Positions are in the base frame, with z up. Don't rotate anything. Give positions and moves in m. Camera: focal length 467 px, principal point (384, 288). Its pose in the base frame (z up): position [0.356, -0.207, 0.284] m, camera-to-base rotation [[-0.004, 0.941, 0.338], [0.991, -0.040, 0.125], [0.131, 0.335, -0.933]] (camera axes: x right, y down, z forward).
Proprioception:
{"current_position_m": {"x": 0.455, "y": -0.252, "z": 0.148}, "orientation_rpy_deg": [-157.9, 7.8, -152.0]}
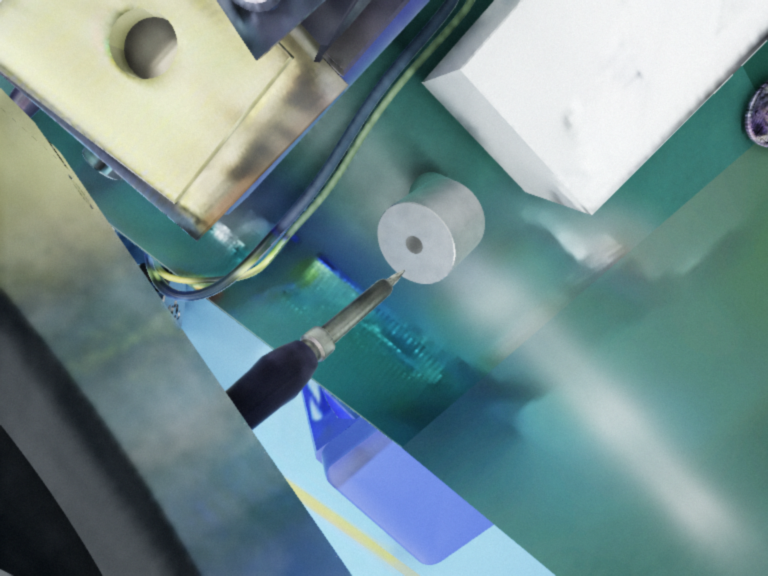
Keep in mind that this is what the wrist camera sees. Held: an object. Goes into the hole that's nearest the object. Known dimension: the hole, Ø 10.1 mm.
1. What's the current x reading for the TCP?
0.455
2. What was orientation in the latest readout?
[-157.9, 7.8, -152.0]
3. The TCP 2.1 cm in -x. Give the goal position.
{"x": 0.434, "y": -0.252, "z": 0.148}
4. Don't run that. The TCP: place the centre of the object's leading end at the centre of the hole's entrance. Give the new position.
{"x": 0.447, "y": -0.244, "z": 0.130}
